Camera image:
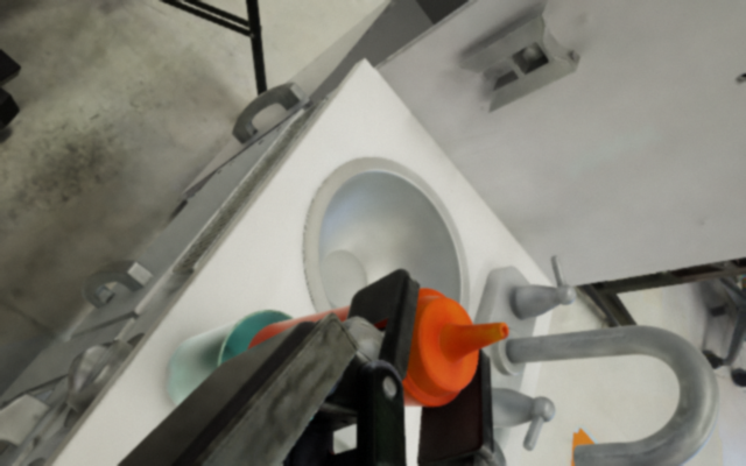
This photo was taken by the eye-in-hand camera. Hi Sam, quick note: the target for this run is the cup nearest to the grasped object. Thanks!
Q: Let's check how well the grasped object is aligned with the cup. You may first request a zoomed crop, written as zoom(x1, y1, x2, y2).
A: zoom(40, 6, 500, 466)
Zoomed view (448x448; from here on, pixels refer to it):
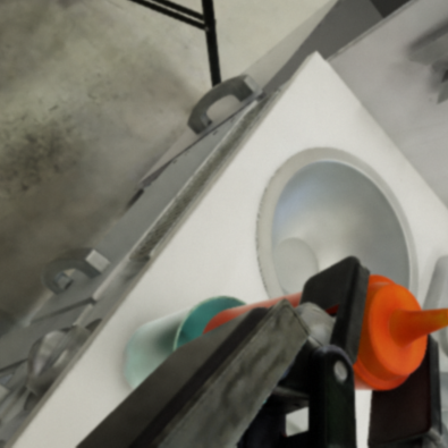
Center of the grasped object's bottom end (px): (234,348)
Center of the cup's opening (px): (225,350)
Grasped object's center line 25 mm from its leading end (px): (269,344)
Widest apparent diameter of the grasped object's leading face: 82 px
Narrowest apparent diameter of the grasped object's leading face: 68 px
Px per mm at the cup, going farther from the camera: 2.0
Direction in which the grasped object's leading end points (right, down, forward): [-0.67, 0.25, 0.70]

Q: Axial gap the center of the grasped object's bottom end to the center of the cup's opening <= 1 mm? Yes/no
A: No
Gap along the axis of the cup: 4.1 mm
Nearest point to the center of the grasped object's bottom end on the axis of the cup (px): (230,350)
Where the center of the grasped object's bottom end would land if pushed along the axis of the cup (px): (229,349)

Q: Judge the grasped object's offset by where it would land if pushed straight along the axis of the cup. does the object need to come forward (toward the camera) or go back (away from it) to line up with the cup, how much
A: forward, 2.0 mm

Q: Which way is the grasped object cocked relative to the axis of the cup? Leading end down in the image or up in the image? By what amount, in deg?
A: 1° down
